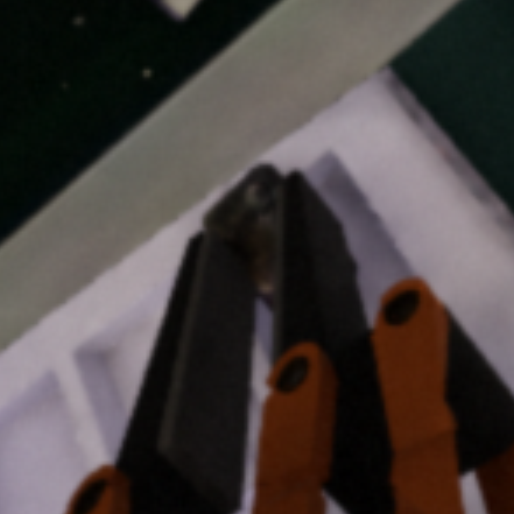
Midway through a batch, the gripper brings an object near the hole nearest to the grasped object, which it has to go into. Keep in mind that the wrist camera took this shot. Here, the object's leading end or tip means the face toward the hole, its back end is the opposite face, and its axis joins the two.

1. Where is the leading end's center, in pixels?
(279, 244)
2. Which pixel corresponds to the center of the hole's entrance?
(317, 276)
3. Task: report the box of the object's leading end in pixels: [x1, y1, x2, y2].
[198, 156, 364, 334]
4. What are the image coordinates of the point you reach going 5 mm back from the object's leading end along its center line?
(274, 249)
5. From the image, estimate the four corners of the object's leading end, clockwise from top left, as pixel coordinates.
(198, 219), (266, 156), (364, 270), (292, 334)
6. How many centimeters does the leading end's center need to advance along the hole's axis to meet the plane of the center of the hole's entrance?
Hard to tell from this far: probably 0.00 to 2.10 cm. A closer look would help.
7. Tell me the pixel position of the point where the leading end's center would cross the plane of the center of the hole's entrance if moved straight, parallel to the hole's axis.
(297, 248)
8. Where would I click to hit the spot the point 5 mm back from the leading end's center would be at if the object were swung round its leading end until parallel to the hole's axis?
(271, 242)
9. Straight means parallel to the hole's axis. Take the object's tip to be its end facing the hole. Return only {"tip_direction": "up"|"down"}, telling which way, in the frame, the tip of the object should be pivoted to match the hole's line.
{"tip_direction": "down"}
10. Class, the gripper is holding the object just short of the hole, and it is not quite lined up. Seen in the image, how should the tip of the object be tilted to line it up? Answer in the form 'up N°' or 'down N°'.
down 17°
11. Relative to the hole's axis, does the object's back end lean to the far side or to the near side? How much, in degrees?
Near side, 13°
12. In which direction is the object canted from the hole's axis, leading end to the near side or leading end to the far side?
Far side
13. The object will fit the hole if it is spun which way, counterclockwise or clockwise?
clockwise
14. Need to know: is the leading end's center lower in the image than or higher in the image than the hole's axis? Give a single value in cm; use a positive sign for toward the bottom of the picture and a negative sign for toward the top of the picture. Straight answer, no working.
-0.66
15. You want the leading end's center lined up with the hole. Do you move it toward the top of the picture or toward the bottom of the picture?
Down
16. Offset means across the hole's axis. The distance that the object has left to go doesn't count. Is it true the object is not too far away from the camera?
No
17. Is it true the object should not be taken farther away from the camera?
Yes
